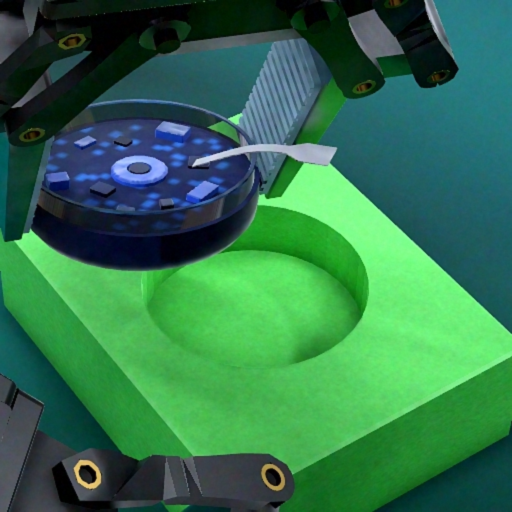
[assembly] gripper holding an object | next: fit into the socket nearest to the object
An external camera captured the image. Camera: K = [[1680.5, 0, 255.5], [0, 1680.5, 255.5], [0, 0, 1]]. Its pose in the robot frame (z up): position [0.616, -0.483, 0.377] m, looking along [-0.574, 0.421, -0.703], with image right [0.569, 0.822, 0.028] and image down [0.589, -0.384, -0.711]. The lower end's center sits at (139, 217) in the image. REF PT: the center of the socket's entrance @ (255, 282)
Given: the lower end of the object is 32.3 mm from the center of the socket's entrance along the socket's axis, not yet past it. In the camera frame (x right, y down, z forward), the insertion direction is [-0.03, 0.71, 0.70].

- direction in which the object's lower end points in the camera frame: [-0.03, 0.84, 0.54]
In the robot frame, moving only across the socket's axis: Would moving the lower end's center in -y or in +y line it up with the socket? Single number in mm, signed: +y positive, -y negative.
31.2
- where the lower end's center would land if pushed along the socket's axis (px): (141, 297)
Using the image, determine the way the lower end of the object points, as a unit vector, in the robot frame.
[0.17, -0.13, -0.98]
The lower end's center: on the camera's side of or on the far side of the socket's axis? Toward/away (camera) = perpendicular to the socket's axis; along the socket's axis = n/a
camera's side
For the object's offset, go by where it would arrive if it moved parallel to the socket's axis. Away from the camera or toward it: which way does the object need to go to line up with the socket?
away
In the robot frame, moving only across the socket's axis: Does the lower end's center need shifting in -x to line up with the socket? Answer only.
no
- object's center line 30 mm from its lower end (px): (139, 121)
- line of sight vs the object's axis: 58.9°
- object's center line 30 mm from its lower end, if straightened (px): (137, 134)
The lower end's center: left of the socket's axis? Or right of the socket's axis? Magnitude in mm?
left, 33.2 mm
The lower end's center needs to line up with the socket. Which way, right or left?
right
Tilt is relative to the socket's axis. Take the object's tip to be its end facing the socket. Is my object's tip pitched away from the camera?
No.
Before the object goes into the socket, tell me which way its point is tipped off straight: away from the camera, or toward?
Toward
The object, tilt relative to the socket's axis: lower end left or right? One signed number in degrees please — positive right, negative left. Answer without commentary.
-0.6
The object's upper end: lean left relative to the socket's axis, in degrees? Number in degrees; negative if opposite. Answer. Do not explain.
-0.6
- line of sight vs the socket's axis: 44.4°
